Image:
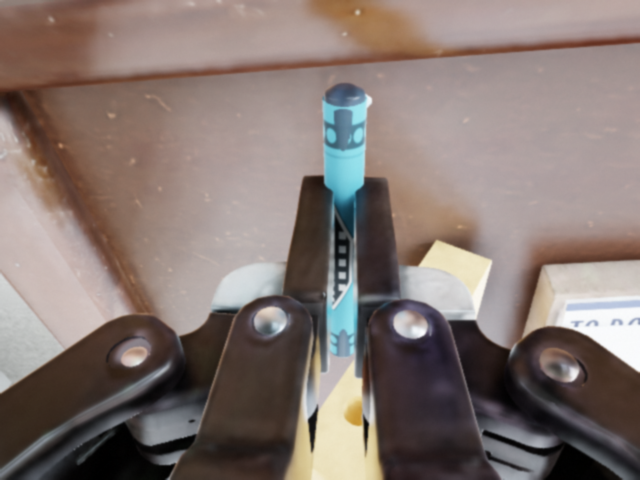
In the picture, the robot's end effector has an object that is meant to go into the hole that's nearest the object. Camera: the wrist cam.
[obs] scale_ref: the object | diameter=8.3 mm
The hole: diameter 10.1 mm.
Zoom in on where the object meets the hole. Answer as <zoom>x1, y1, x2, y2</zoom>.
<zoom>270, 250, 450, 430</zoom>
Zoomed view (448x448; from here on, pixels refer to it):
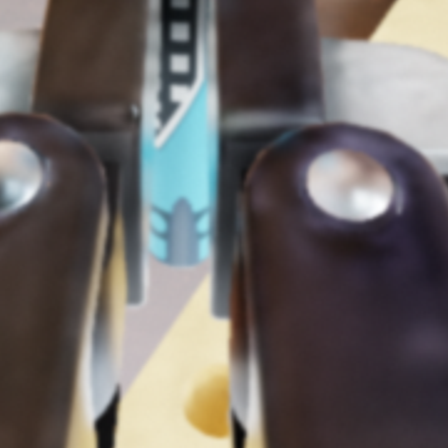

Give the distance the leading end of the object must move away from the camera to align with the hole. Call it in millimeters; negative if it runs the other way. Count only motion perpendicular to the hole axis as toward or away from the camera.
-3

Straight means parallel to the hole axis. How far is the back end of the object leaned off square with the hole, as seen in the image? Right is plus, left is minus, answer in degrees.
2°

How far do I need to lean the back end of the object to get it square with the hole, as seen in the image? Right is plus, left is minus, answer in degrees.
-2°

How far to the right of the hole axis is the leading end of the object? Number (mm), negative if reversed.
-4

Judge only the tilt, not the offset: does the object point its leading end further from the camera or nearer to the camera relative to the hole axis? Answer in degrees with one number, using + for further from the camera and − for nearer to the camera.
-4

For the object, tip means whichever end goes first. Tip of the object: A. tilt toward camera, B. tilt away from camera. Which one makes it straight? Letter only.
B
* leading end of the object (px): [180, 249]
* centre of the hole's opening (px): [219, 400]
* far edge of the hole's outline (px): [218, 363]
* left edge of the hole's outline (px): [180, 400]
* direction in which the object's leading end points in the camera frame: [0.02, 0.78, 0.63]
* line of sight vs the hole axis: 27°
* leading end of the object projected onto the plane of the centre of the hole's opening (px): [186, 375]
